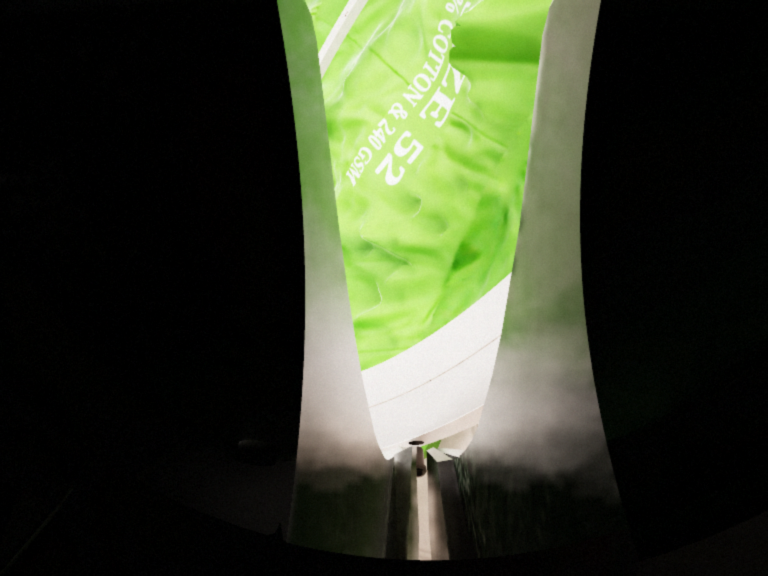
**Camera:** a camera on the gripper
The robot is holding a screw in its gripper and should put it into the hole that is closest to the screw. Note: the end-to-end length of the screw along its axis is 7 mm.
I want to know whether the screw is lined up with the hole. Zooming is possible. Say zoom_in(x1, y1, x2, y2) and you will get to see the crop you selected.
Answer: zoom_in(360, 420, 460, 520)
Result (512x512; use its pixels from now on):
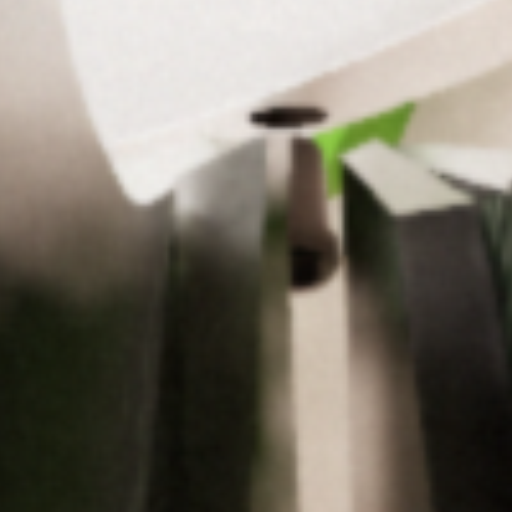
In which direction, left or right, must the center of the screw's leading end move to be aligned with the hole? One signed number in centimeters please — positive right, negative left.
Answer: 0.02
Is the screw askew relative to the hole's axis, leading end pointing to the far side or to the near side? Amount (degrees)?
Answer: 21.7 deg to the far side
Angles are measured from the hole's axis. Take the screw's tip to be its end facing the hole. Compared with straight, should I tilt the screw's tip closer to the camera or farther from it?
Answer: Closer to the camera.
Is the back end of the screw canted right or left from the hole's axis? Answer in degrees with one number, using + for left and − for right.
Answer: -0.8
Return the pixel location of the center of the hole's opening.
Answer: (288, 117)
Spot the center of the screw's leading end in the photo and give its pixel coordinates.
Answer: (286, 157)
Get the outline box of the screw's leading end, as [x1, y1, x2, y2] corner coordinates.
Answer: [250, 134, 323, 180]
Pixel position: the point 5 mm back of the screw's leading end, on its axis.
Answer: (293, 237)
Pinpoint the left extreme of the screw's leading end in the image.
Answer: (249, 159)
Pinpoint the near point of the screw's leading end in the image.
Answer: (285, 134)
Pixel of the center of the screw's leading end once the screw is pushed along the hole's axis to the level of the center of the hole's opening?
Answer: (284, 121)
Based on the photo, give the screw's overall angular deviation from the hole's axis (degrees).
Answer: 21.7
